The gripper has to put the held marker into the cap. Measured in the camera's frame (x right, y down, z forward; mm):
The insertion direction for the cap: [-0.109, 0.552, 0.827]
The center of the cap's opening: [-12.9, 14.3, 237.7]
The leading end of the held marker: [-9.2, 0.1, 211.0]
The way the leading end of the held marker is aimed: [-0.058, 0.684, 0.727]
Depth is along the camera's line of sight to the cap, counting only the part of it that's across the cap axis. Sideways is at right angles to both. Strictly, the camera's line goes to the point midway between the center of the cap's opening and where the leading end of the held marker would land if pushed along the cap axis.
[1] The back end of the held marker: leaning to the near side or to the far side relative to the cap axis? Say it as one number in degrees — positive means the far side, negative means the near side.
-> 9.3
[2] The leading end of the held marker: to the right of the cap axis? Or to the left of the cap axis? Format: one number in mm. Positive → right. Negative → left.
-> 0.7
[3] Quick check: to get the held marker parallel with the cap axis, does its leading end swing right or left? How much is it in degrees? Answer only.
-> left, 3.6°
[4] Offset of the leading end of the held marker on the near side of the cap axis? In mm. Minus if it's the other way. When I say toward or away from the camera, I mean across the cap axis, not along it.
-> 3.0
